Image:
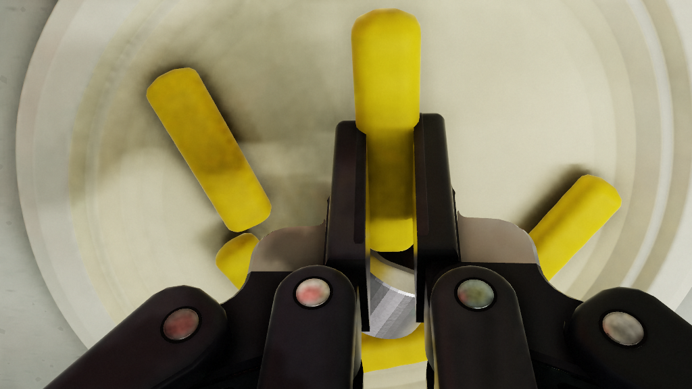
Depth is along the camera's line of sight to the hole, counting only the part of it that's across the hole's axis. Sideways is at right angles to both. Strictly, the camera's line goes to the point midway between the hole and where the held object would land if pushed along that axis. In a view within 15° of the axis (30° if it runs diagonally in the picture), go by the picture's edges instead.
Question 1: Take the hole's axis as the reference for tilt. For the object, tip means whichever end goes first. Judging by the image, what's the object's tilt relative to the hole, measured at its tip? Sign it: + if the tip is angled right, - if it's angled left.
25°
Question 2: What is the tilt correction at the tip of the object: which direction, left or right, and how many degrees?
Left, 25°
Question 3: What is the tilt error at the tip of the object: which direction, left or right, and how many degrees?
Right, 25°
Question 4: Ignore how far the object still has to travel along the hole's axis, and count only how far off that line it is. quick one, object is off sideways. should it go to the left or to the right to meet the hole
to the right
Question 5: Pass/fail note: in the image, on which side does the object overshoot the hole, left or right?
Left
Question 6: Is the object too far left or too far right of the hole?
left
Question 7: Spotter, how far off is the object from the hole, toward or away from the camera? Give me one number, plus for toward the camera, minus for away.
+4 mm
